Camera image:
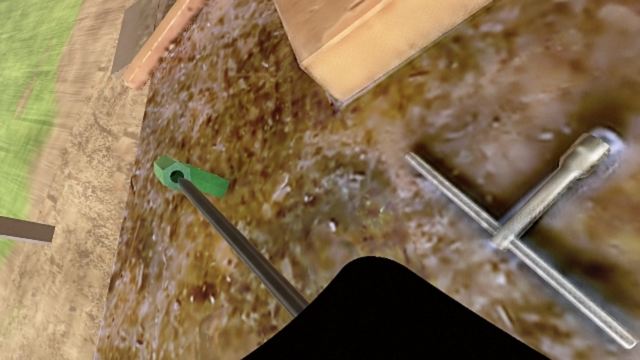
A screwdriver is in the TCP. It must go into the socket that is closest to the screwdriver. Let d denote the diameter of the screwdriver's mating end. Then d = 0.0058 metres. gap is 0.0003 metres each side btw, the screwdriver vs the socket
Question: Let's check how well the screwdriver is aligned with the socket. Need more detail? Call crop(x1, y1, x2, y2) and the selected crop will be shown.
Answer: crop(140, 120, 240, 220)
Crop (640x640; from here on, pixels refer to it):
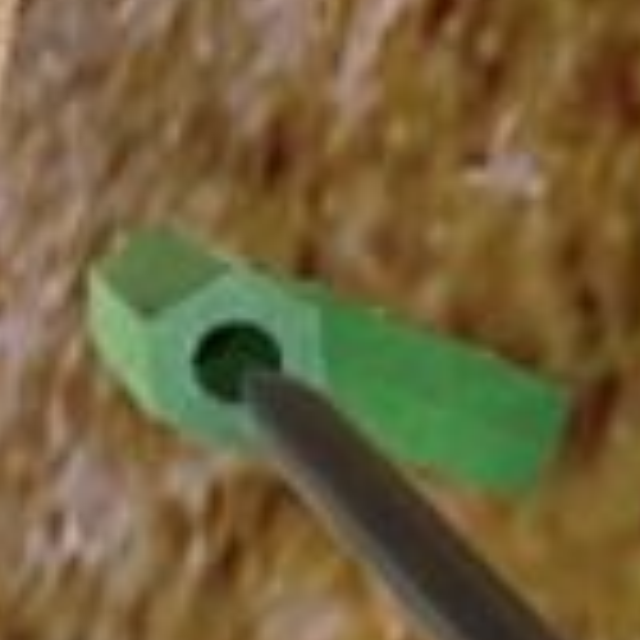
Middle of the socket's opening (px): (237, 363)
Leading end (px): (252, 376)
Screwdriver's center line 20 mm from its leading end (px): (340, 471)
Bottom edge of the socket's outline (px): (240, 405)
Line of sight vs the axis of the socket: 11°
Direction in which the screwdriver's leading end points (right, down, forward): [-0.57, -0.32, 0.76]

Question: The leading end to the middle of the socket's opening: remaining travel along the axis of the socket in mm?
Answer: Hard to tell when looking along the axis: roughly 1 to 22 mm. A side view would settle it.
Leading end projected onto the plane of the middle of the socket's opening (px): (237, 363)

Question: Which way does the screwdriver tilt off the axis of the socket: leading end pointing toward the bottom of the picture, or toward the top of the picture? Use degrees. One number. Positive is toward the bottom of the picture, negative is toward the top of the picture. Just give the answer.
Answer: -12

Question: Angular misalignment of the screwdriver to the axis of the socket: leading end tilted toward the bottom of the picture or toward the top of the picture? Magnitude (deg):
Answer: 12° up

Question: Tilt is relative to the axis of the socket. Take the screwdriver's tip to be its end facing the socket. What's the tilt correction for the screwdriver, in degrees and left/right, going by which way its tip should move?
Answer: 7° right

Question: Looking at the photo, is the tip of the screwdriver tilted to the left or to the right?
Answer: To the left.
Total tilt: 14°
